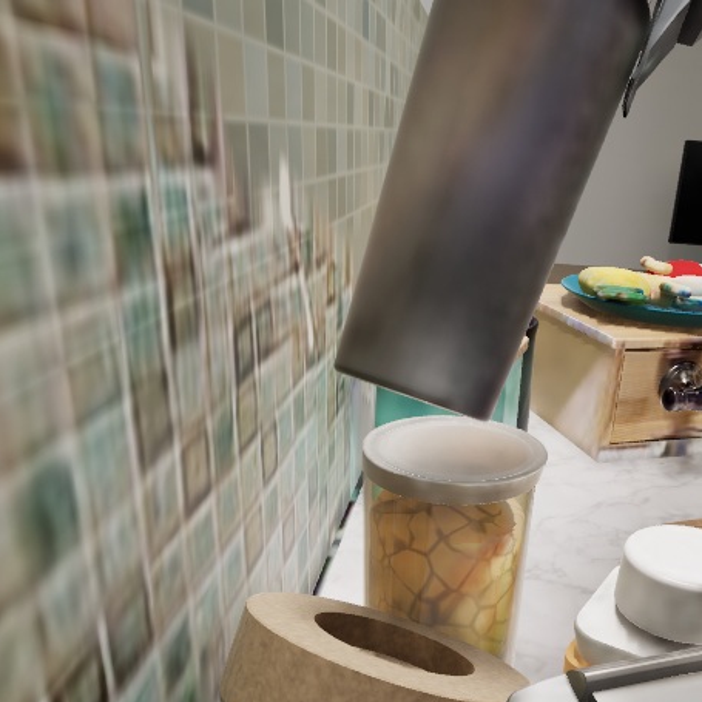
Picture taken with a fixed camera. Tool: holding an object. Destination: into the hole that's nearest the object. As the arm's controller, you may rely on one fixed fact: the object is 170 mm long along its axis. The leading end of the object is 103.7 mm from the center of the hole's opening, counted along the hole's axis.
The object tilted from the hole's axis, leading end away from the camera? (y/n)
Yes
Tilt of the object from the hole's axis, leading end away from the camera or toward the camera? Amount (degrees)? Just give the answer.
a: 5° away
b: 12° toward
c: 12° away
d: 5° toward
a
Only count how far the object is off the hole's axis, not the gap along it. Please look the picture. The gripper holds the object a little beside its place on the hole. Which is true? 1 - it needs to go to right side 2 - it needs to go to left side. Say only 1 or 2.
1
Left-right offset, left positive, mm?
27 mm
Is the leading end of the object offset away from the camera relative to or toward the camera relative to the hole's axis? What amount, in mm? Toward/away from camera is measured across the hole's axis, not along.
Unclear from this view: somewhere between 19 mm toward and 5 mm toward. I'd look again from closer, or from another side.
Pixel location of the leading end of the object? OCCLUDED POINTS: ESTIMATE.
x=411, y=397
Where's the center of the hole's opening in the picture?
x=395, y=642
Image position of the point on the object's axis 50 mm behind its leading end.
x=448, y=283
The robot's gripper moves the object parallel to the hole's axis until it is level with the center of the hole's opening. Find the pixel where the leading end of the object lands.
x=333, y=628
